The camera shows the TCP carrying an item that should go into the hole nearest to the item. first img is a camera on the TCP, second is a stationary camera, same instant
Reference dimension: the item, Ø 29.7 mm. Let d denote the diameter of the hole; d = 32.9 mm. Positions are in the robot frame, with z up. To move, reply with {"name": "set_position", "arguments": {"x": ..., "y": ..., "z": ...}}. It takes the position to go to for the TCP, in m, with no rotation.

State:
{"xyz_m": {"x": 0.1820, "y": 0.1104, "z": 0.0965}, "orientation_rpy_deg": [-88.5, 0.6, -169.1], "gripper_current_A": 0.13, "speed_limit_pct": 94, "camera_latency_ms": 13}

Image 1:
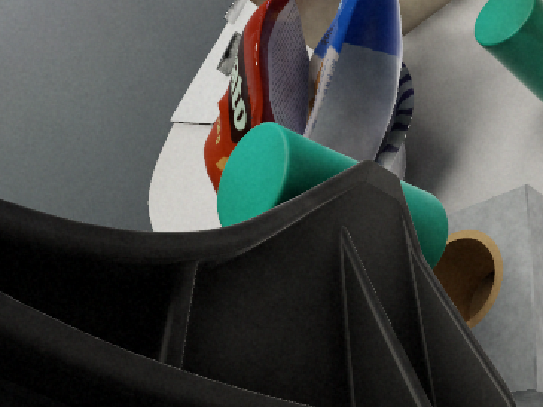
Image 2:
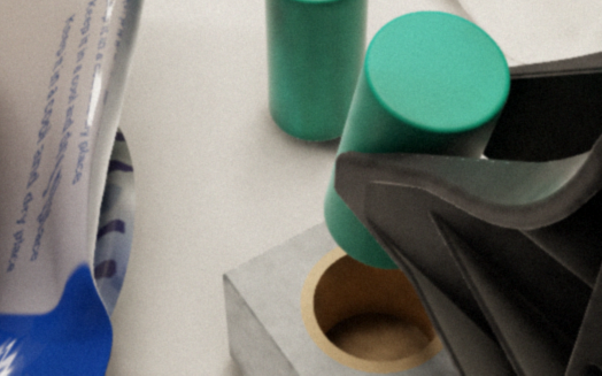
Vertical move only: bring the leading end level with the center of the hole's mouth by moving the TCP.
{"name": "set_position", "arguments": {"x": 0.1820, "y": 0.1104, "z": 0.0693}}
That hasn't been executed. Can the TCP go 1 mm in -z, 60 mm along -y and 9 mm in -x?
{"name": "set_position", "arguments": {"x": 0.1730, "y": 0.0504, "z": 0.0955}}
